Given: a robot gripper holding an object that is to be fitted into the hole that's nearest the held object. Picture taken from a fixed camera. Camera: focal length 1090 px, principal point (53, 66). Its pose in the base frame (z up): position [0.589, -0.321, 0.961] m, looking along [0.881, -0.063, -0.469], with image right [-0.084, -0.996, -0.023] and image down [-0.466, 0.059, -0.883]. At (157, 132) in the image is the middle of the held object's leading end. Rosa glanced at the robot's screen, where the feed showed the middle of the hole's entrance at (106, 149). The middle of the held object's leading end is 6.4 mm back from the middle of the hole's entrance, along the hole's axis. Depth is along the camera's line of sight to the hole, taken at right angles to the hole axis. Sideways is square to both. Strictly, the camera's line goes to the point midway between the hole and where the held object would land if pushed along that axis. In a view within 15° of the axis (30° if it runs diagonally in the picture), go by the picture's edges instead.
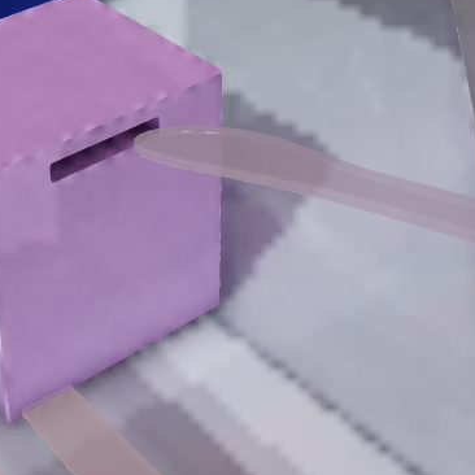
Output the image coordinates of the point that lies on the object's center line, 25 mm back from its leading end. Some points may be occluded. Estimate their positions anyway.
(245, 156)

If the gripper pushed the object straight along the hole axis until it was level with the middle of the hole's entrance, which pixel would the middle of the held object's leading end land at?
(135, 117)

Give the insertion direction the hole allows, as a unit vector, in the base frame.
[0.87, 0.49, 0.00]

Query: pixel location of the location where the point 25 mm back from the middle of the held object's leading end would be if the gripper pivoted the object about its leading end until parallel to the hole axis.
(254, 197)

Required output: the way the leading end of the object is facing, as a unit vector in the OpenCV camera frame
[-0.48, -0.10, 0.87]

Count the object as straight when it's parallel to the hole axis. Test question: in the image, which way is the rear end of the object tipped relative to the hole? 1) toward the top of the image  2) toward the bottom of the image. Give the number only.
1

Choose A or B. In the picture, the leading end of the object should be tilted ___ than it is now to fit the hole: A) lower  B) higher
B

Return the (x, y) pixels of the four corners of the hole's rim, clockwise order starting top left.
(49, 164), (159, 115), (159, 134), (50, 183)

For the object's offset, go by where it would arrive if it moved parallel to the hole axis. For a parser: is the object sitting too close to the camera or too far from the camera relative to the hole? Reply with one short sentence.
It is too far from the camera.

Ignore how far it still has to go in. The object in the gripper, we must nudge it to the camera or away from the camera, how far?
To the camera, 1.7 mm.

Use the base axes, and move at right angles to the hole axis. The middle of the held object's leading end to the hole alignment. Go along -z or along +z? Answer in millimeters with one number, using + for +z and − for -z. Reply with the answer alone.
-4.2

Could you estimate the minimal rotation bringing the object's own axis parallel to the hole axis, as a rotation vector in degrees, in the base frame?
[9, -16, 3]

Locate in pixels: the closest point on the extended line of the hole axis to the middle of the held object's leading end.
(127, 164)

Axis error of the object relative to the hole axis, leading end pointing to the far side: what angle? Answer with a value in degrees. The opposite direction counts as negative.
15

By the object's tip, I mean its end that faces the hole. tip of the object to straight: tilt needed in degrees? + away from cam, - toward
-15°

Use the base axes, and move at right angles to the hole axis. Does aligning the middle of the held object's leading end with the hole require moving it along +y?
yes

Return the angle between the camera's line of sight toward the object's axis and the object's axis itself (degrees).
35

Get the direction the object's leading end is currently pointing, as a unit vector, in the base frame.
[0.86, 0.41, -0.31]

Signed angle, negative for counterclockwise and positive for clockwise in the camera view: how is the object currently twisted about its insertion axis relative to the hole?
12°

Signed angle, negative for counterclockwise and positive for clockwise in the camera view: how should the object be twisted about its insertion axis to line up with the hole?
-12°

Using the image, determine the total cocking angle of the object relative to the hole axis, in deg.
19
